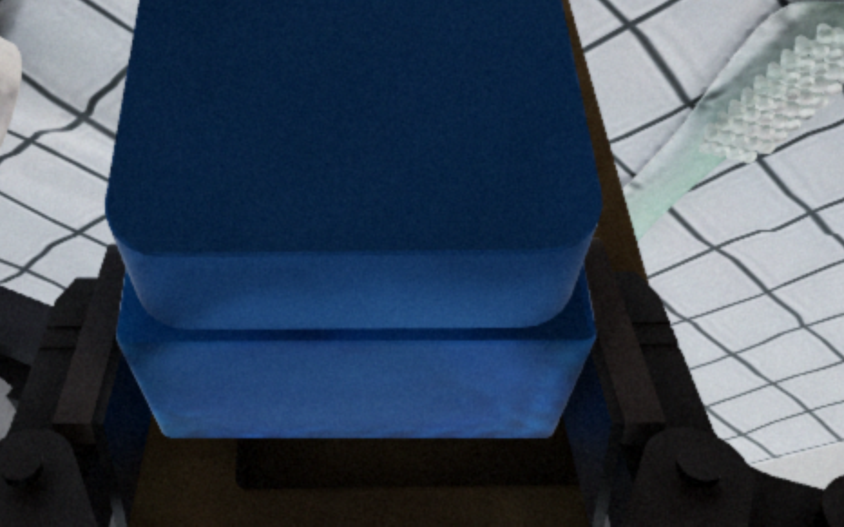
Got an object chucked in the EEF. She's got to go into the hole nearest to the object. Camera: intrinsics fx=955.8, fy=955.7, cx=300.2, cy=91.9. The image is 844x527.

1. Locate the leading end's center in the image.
[352, 261]
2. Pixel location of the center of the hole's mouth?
[416, 308]
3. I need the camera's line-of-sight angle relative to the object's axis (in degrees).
28
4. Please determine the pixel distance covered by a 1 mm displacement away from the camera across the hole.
4.6
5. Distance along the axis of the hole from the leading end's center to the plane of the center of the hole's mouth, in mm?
18.4 mm
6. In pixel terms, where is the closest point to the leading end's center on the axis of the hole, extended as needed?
[422, 258]
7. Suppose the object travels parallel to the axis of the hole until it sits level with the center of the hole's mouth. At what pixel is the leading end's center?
[351, 311]
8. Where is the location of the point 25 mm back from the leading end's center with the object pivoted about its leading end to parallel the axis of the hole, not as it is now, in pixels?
[355, 178]
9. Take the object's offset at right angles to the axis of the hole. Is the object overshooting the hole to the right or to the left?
left
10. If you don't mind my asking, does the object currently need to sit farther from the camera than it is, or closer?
farther
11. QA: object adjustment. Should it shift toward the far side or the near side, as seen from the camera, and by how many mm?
Far side, 2.2 mm
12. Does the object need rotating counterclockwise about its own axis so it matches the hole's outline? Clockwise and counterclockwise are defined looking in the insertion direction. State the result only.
Yes
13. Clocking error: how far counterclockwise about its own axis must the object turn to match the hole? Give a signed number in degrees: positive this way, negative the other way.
2
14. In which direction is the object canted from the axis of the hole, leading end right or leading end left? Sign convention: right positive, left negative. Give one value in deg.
1
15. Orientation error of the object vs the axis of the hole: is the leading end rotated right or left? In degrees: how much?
1° right
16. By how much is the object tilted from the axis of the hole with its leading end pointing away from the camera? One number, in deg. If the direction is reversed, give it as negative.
3
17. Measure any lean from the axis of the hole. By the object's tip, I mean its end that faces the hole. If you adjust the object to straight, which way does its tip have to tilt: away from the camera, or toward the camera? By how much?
Toward the camera, 3 degrees
